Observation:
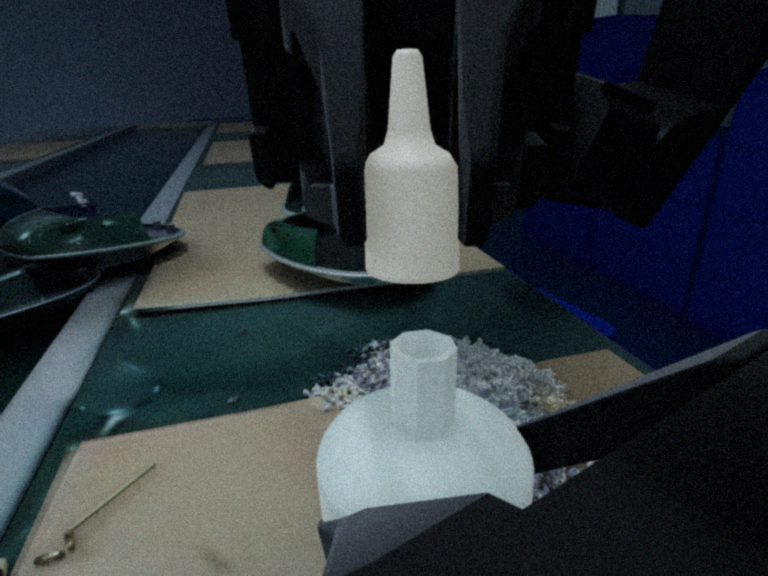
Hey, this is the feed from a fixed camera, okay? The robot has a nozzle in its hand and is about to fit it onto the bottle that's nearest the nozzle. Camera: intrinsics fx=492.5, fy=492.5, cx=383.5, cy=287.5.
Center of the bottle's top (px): [423, 345]
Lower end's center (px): [412, 267]
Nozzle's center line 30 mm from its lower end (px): [412, 91]
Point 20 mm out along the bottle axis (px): [422, 246]
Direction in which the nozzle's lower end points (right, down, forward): [0.02, 0.93, 0.36]
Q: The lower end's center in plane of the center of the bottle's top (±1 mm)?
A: No
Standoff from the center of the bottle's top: 15 mm
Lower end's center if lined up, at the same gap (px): [422, 270]
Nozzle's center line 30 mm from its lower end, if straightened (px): [410, 91]
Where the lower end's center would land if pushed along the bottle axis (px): [413, 341]
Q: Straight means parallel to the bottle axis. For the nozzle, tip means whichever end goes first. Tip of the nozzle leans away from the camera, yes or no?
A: No
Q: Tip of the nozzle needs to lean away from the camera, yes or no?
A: Yes
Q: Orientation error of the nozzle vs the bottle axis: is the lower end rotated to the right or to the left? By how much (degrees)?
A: Left, 0.8 degrees
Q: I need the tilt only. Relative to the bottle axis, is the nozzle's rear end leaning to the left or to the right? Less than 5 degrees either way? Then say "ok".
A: ok
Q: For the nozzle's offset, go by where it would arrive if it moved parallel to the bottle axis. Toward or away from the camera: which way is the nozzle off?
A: Away from the camera
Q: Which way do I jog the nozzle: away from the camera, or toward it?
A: toward
